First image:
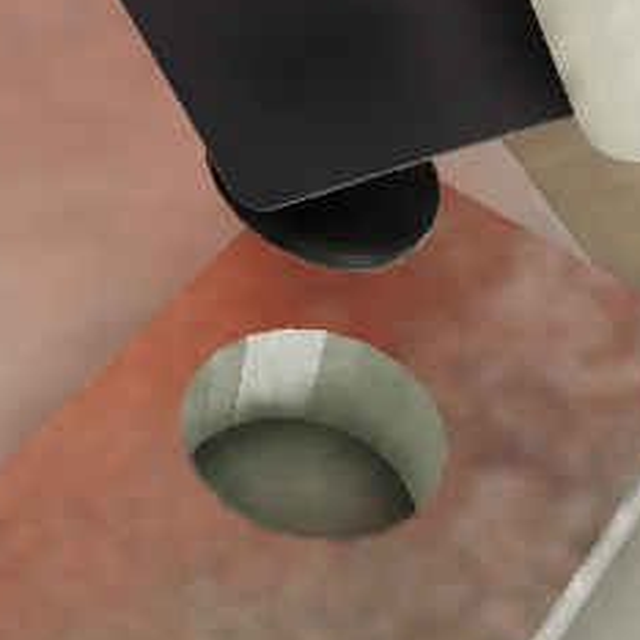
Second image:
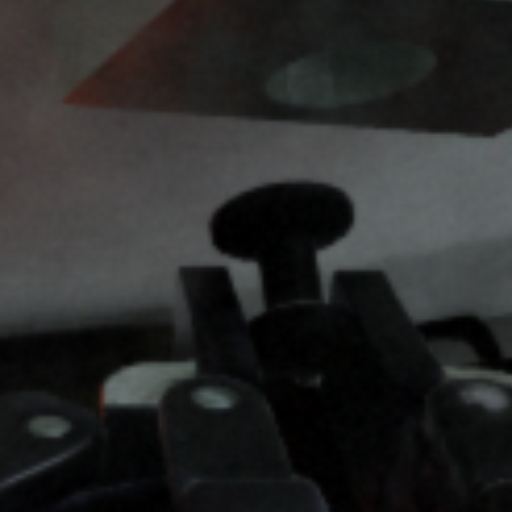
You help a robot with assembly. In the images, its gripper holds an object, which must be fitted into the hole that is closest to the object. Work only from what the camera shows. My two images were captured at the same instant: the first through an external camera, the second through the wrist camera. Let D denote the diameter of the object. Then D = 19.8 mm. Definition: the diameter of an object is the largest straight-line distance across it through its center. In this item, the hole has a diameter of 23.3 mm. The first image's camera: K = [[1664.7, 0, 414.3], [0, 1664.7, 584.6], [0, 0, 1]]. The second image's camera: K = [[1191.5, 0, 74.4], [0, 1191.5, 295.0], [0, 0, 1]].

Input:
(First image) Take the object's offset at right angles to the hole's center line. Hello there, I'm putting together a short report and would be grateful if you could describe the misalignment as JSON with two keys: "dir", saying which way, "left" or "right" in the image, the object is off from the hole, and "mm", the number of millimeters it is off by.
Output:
{"dir": "left", "mm": 4.2}

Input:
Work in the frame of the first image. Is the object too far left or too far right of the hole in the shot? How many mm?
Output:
Left, 4.2 mm

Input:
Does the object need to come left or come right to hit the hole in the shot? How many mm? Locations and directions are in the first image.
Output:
Right, 4.2 mm

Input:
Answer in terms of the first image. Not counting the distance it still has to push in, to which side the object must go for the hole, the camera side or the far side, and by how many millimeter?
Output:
To the camera side, 11.2 mm.

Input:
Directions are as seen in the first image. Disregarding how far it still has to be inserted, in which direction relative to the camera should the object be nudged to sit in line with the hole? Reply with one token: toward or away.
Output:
toward

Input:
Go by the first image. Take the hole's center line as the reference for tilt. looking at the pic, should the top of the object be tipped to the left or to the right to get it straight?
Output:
left

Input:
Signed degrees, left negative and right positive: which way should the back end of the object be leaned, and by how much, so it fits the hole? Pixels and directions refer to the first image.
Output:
-12°

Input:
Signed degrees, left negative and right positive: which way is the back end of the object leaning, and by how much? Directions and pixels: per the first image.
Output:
+12°
